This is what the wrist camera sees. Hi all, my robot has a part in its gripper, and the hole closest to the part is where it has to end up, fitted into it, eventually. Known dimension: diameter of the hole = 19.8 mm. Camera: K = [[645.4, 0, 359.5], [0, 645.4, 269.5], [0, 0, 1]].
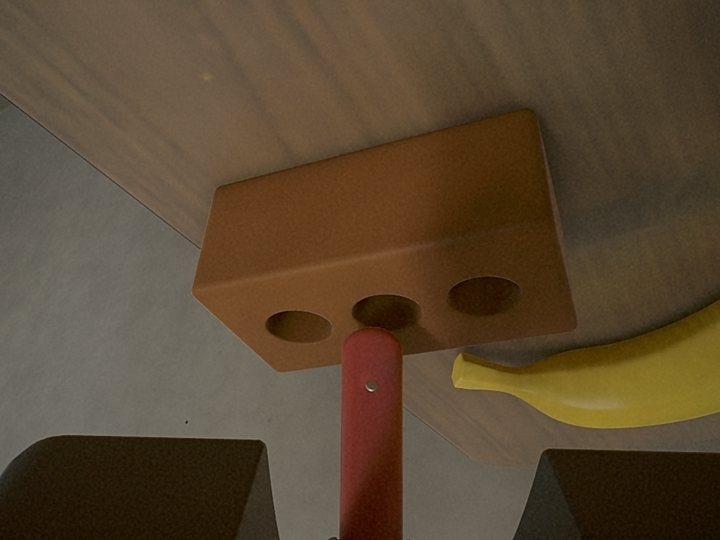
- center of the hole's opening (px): x=387, y=313
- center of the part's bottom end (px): x=372, y=331
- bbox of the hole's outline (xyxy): [352, 294, 422, 330]
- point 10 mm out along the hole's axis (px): x=387, y=344
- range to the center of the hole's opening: 18.4 cm
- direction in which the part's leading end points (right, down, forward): [0.02, -0.86, 0.52]
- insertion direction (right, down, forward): [0.03, -0.82, 0.57]
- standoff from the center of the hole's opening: 0.60 cm
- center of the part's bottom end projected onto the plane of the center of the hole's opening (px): x=372, y=313
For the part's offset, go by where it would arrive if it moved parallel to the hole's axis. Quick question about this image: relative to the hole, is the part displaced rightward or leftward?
It's displaced leftward.
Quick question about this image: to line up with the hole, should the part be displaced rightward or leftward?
It should be displaced rightward.
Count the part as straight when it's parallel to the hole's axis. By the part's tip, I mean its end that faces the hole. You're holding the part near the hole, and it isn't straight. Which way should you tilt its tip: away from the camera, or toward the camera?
away
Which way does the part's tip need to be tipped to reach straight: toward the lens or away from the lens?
Away from the lens, by 4°.
